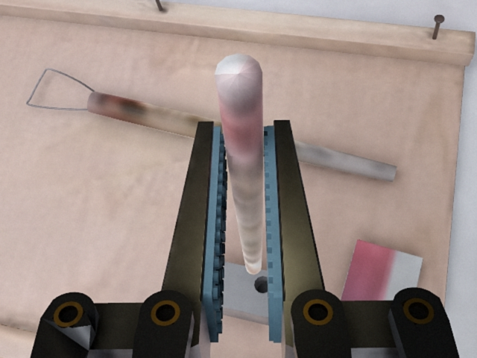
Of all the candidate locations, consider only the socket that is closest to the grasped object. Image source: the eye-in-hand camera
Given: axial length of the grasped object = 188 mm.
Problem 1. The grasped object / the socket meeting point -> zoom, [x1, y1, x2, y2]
[210, 220, 310, 320]
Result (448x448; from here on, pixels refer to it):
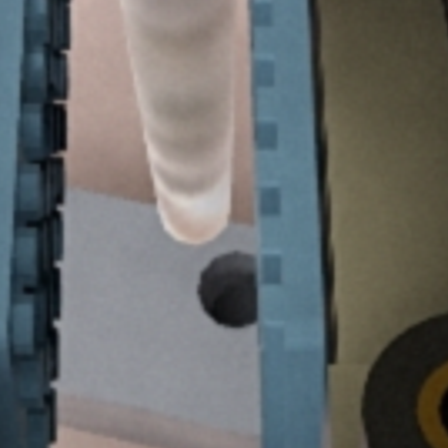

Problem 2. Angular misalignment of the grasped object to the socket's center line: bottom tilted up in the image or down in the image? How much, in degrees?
Up, 1 degree

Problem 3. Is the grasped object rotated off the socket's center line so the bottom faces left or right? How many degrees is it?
Left, 4 degrees

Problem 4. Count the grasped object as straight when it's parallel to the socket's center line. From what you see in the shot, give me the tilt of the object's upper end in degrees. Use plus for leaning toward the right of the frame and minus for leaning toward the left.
4°

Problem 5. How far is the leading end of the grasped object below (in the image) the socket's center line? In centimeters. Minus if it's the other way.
-0.21

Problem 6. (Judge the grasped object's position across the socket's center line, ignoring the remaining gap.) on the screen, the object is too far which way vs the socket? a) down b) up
b

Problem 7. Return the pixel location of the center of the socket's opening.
(236, 289)

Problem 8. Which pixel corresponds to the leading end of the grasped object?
(194, 209)

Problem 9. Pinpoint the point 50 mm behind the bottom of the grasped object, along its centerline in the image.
(185, 92)

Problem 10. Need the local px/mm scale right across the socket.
7.5

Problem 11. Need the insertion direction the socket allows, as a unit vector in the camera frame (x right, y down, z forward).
[0.12, 0.39, 0.91]

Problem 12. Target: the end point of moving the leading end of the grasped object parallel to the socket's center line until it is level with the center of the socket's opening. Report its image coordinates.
(218, 274)

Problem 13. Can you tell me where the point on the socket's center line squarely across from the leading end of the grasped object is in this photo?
(214, 226)

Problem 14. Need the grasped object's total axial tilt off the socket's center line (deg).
4 degrees
